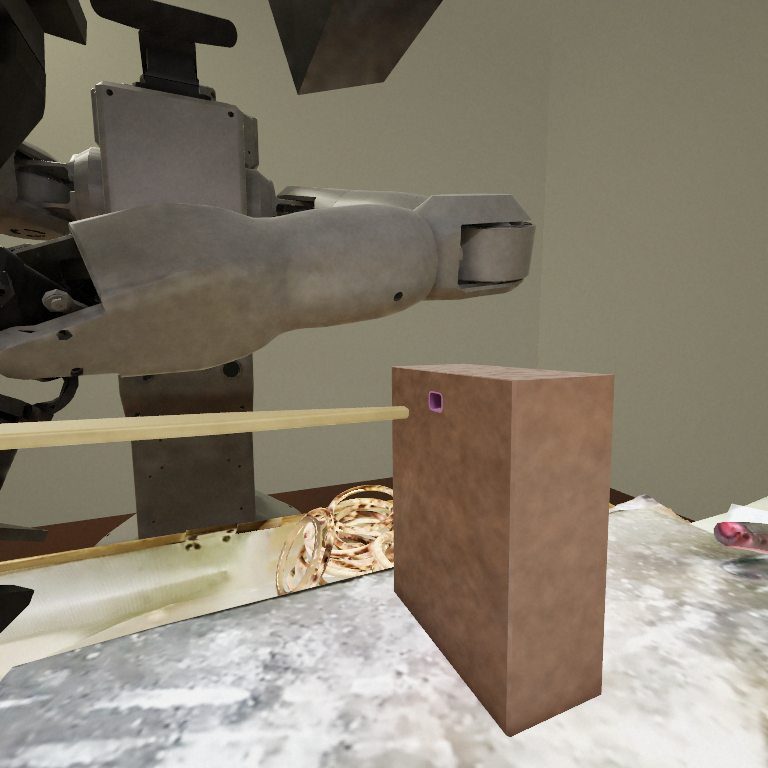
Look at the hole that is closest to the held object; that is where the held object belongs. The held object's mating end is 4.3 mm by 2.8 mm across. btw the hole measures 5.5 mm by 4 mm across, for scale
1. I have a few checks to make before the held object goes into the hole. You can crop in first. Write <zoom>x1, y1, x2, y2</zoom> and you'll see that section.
<zoom>250, 310, 460, 520</zoom>
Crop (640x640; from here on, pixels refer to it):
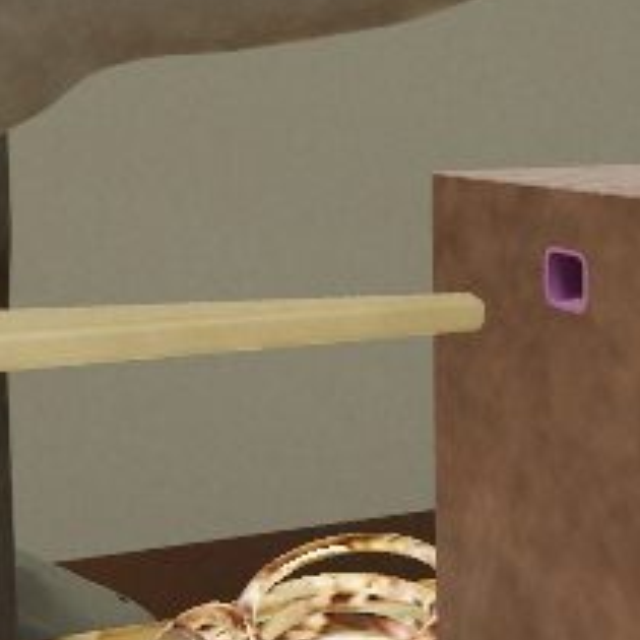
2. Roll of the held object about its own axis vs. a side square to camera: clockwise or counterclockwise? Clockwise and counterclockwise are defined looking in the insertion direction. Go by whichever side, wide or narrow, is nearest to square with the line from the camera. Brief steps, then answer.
Across its leading end, its midline runs from (476, 328) to (478, 294)
Square to the camera, that would run from (478, 328) to (476, 293)
So it's rolled about 17° clockwise
Answer: clockwise
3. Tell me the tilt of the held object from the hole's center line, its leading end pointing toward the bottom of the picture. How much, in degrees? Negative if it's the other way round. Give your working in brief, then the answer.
Leading end at (477, 311)
30 mm back along its center line: (92, 334)
If it were straight, that would be at (93, 343)
The difference has a component of 9.4 px toward the top of the picture
At about 14.29 px/mm, that's 9.4 / 14.29 = 0.7 mm
Its tail end leans asin(0.7 / 30) = 1° that way, so its leading end points toward the bottom of the picture
Answer: +1
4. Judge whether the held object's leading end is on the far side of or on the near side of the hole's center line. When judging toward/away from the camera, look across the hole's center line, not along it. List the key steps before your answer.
Leading end at (477, 311), hole at (565, 279)
Gap along the axis ≈ 5.8 mm
Pushed straight in, it lands at (541, 305)
Its miss has a component of 25.6 px to the far side
Scale that way ≈ 6.17 px/mm
Offset = 25.6 / 6.17 = 4.1 mm
Answer: far side
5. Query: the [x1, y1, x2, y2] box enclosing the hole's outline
[547, 250, 583, 309]
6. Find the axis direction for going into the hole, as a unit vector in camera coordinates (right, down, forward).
[0.92, -0.05, 0.39]
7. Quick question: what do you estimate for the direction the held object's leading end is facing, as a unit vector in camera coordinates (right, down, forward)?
[0.92, -0.03, 0.39]
